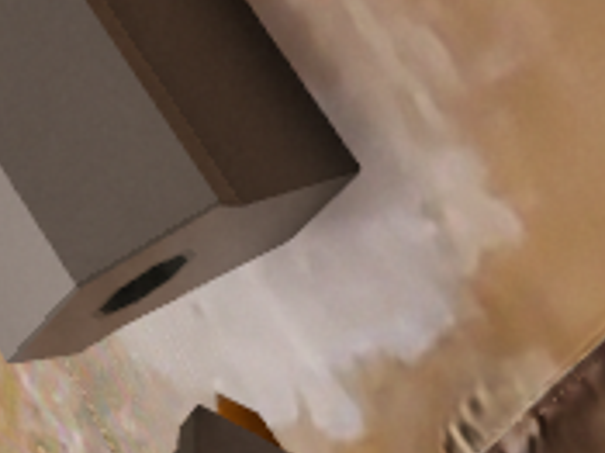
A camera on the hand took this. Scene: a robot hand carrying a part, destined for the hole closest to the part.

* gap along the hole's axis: 14.8 mm
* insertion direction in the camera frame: [-0.54, -0.81, 0.24]
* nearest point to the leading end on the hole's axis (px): (212,389)
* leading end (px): (215,391)
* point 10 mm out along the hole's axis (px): (189,355)
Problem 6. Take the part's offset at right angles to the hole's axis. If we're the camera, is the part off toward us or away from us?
away from us
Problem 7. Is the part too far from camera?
Yes
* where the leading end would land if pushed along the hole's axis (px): (148,288)
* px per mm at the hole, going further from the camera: 1.7
